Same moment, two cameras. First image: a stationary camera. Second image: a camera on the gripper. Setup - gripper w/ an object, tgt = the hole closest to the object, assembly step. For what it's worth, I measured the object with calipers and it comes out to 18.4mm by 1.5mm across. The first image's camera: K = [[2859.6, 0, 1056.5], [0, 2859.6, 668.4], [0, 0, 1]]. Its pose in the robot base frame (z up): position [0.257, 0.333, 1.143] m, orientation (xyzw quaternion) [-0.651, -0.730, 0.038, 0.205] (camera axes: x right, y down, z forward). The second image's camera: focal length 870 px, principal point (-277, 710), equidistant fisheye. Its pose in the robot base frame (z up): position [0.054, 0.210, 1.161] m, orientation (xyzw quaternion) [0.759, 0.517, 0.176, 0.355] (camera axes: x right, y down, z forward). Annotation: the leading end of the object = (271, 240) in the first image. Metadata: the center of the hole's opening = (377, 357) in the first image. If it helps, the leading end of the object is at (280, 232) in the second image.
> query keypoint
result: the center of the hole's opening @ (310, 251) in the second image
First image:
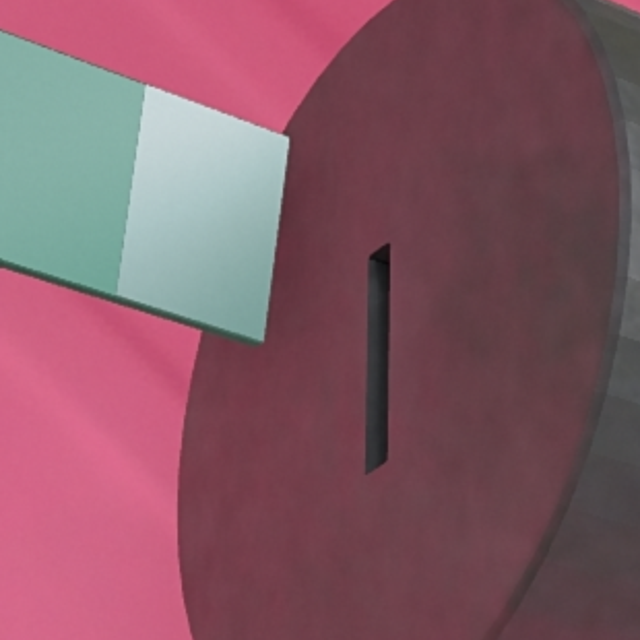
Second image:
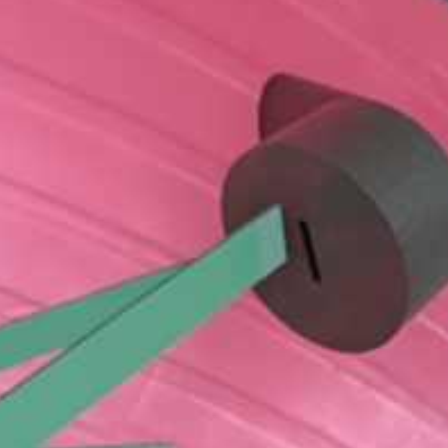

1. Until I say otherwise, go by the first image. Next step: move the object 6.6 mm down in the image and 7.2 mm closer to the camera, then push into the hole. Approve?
No. Roll the object 9 degrees counterclockwise, as seen from its tail end. Then make that move, and push it straight in.
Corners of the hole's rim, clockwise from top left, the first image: (368, 256), (390, 240), (387, 461), (364, 476)
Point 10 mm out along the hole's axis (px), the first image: (269, 324)
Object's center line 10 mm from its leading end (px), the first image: (161, 202)
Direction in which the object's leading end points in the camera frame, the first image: [0.71, 0.20, 0.68]
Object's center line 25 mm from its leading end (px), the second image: (234, 265)
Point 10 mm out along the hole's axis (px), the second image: (293, 264)
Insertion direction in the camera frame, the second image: [0.79, -0.61, -0.03]
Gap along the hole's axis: 8.4 mm
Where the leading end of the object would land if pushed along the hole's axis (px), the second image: (295, 222)
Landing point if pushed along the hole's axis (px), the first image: (361, 269)
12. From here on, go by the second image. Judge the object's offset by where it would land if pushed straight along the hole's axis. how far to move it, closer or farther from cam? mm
farther, 2.6 mm
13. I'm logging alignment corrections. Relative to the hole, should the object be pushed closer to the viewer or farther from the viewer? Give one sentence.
It should be pushed farther from the viewer.
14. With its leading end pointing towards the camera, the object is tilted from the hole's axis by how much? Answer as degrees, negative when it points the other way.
-1
